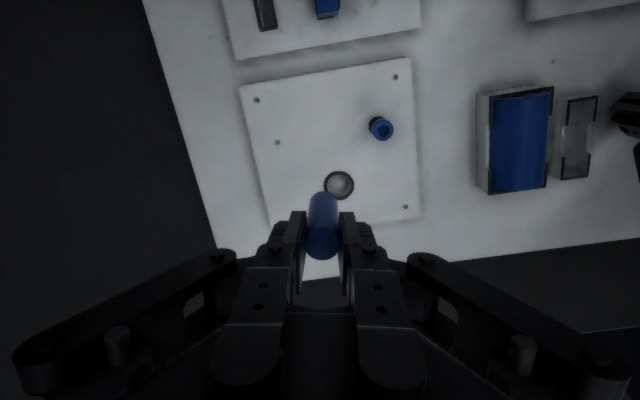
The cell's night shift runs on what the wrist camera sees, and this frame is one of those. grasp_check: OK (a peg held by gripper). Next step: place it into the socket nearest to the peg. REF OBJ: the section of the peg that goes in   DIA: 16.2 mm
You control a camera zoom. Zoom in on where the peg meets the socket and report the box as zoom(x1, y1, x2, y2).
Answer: zoom(260, 130, 390, 260)
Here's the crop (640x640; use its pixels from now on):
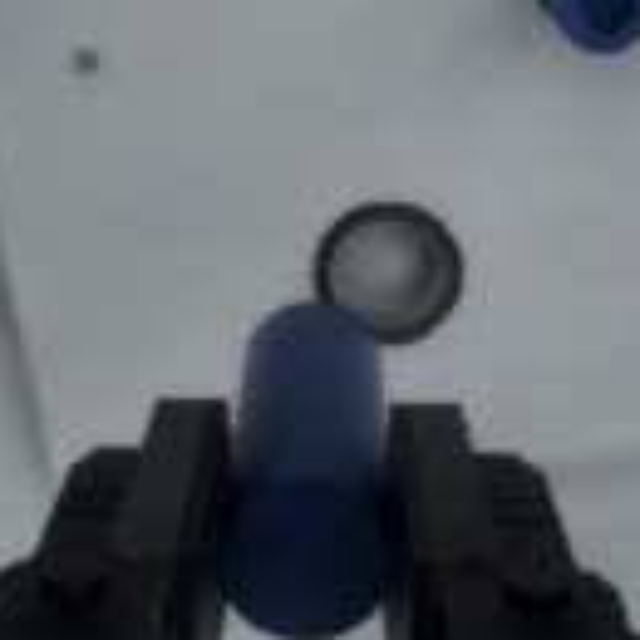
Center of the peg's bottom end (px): (312, 365)
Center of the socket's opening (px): (389, 275)
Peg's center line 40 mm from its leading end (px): (306, 513)
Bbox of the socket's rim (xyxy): [329, 219, 447, 330]
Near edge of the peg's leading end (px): (308, 299)
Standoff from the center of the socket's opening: 48.8 mm
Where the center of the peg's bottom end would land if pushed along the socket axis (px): (313, 239)
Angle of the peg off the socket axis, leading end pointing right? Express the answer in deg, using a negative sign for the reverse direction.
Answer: 0.7
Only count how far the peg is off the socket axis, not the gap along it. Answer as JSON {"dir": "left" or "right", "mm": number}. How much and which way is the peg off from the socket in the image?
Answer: {"dir": "left", "mm": 10.5}
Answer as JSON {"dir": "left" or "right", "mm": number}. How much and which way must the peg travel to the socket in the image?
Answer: {"dir": "right", "mm": 10.5}
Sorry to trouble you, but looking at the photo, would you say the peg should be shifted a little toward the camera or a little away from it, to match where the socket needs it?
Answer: away
